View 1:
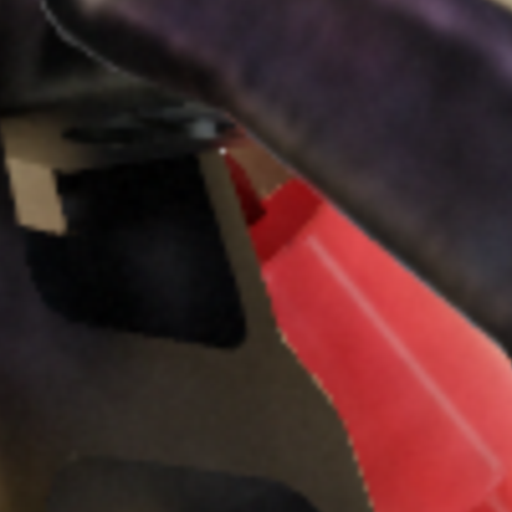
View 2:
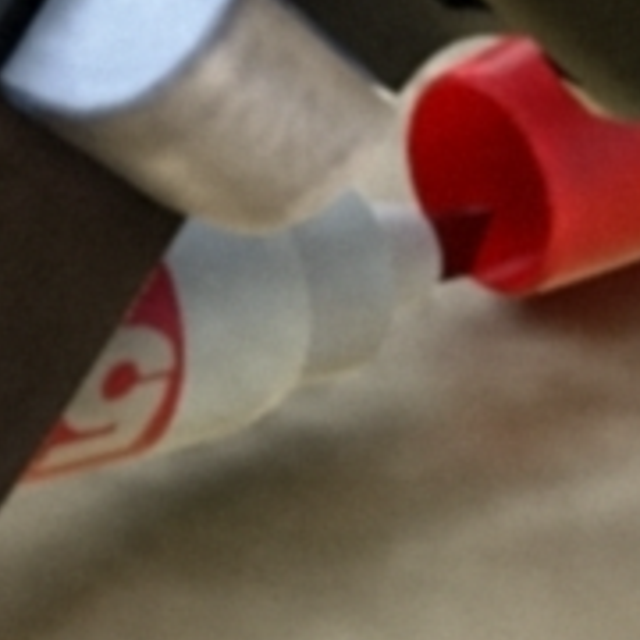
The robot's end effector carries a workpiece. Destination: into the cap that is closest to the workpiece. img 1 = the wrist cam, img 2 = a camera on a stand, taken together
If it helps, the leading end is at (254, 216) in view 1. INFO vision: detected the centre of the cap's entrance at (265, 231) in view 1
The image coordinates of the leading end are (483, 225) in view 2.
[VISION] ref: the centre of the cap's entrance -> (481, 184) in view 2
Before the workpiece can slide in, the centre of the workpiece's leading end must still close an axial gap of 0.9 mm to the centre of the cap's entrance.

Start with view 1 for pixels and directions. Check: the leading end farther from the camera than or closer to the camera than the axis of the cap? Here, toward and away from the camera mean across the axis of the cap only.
Farther
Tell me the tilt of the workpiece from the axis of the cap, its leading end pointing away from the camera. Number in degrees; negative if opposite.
8.9
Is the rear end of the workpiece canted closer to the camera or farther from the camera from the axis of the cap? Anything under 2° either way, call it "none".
Closer
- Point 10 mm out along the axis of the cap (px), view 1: (186, 135)
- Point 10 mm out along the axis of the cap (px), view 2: (364, 235)
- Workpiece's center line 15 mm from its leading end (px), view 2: (303, 264)
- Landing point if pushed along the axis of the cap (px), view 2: (493, 220)
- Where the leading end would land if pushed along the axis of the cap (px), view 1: (261, 224)
